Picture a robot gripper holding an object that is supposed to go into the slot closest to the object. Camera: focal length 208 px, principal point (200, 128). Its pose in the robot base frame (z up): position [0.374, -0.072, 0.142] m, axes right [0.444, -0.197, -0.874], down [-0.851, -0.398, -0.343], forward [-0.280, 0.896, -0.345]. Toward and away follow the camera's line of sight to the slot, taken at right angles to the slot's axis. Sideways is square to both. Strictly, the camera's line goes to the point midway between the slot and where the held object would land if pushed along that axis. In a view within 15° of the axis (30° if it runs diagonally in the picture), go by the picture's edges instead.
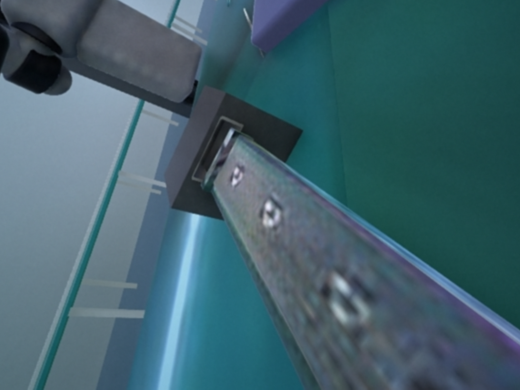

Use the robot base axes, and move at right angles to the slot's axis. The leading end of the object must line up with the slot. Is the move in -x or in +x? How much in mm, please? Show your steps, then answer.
Move right ≈ -0.2 mm, along [0.89, 0.12, -0.45]
Move away from the camera ≈ -4.4 mm, along [-0.45, -0.06, -0.89]
x: -0.2 × 0.89 + -4.4 × -0.45 = 1.8 mm
Answer: 1.8 mm +x
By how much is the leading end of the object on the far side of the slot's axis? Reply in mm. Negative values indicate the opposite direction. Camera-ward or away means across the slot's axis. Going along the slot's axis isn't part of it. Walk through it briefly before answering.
Leading end at (224, 160), slot at (217, 152)
Gap along the axis ≈ 5.9 mm
Pushed straight in, it lands at (221, 156)
Its miss has a component of 6.1 px away from the camera
Scale that way ≈ 1.39 px/mm
Offset = 6.1 / 1.39 = 4.4 mm
Answer: 4.4
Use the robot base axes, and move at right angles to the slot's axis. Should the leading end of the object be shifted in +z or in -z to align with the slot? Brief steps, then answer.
Move right ≈ -0.2 mm, along [0.89, 0.12, -0.45]
Move away from the camera ≈ -4.4 mm, along [-0.45, -0.06, -0.89]
z: -0.2 × -0.45 + -4.4 × -0.89 = 4.0 mm
Answer: +z
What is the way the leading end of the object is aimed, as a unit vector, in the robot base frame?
[-0.13, 0.99, -0.05]
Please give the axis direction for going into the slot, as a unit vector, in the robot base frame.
[-0.13, 0.99, 0.00]
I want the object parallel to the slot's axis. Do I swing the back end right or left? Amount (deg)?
1 deg right
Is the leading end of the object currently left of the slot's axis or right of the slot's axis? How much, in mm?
0.2 mm right
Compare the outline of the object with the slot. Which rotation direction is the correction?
Counterclockwise
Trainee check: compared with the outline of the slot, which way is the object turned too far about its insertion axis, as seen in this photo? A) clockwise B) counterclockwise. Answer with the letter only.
A
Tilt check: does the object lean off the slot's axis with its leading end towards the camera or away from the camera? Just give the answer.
away
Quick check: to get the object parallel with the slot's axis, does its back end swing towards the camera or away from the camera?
away
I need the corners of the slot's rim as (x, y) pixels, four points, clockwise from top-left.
(221, 118), (241, 127), (213, 183), (192, 176)
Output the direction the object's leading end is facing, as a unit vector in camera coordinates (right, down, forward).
[-0.21, -0.26, 0.94]
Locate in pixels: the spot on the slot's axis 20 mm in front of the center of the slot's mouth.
(229, 166)
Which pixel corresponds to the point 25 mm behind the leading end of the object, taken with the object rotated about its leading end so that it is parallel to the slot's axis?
(243, 182)
